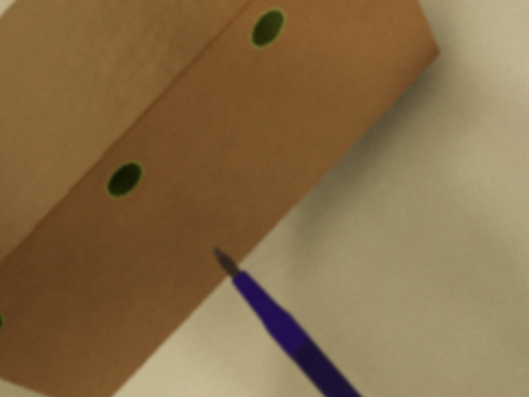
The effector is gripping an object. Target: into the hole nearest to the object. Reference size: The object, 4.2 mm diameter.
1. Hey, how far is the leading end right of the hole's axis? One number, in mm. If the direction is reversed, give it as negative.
2.1
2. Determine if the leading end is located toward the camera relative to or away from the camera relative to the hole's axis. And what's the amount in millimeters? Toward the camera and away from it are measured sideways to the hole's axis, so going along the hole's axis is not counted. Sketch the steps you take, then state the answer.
Leading end at (214, 248), hole at (124, 179)
Gap along the axis ≈ 13.2 mm
Pushed straight in, it lands at (156, 191)
Its miss has a component of 30.8 px away from the camera
Scale that way ≈ 4.13 px/mm
Offset = 30.8 / 4.13 = 7.5 mm
So: away, 7.5 mm
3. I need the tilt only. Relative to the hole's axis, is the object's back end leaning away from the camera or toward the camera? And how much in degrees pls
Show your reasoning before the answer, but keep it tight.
If it were straight, the object would be seen about 60° from end-on
It's seen about 70° from end-on
Its back end leans 70 - 60 = 10° away from the camera, so its leading end points toward the camera
So: away, 10 degrees
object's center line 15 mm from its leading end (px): (281, 326)
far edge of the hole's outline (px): (133, 188)
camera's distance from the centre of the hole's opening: 16.6 cm
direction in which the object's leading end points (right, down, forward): [-0.65, -0.75, 0.11]
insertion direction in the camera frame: [-0.68, -0.68, 0.28]
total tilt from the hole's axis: 11 degrees
